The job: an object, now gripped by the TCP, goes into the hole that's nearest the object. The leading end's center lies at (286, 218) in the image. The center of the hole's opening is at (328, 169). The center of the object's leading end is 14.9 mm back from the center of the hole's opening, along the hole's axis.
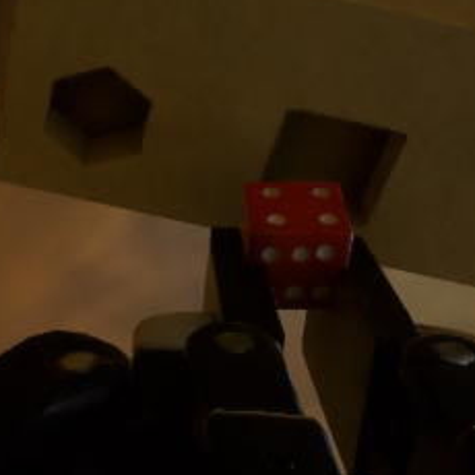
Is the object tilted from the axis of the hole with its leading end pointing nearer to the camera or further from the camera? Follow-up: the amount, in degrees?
further, 2°

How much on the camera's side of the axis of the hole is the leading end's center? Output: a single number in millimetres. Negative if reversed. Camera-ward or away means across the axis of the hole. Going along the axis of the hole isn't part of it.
1.4

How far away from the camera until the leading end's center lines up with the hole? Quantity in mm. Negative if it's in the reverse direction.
1.4
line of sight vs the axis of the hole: 34°

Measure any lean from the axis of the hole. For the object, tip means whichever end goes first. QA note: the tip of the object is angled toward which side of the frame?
Left

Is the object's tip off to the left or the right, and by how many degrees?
The left, 6°
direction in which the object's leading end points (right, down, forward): [0.00, -0.54, 0.84]

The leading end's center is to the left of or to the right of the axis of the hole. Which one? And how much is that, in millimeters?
left, 7.3 mm

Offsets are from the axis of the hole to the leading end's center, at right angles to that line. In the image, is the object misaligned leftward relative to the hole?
Yes

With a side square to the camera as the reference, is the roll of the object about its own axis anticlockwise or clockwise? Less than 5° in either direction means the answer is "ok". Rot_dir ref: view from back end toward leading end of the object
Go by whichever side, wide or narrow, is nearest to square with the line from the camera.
clockwise

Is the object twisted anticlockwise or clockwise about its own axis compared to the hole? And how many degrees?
anticlockwise, 12°
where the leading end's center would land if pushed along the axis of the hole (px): (283, 166)
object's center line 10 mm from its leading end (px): (295, 255)
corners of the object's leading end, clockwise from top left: (241, 180), (338, 179), (328, 255), (235, 256)
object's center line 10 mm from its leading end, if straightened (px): (288, 258)
